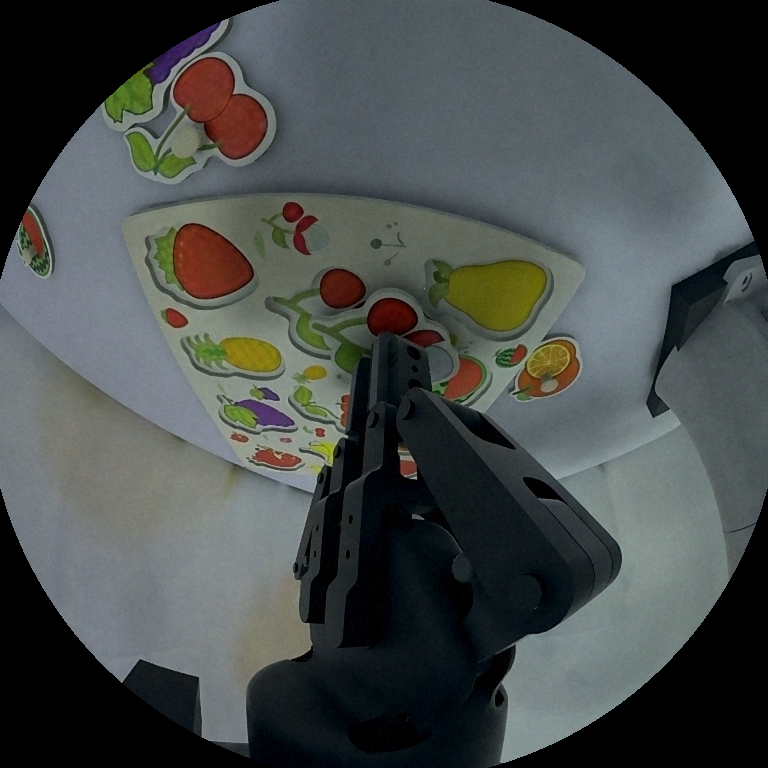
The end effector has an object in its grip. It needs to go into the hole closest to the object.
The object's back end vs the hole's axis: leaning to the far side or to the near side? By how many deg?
Far side, 0.9 degrees
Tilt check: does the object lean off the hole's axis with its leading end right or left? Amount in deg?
Left, 0.5 degrees
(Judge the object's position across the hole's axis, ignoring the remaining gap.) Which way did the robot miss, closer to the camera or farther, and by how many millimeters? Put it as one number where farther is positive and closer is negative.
+2.7 mm
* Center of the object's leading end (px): (389, 347)
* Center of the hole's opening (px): (343, 328)
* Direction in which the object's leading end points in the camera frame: [-0.01, -0.80, 0.60]
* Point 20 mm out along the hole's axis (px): (338, 358)
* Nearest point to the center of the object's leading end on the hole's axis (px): (341, 340)
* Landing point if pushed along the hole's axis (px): (388, 335)
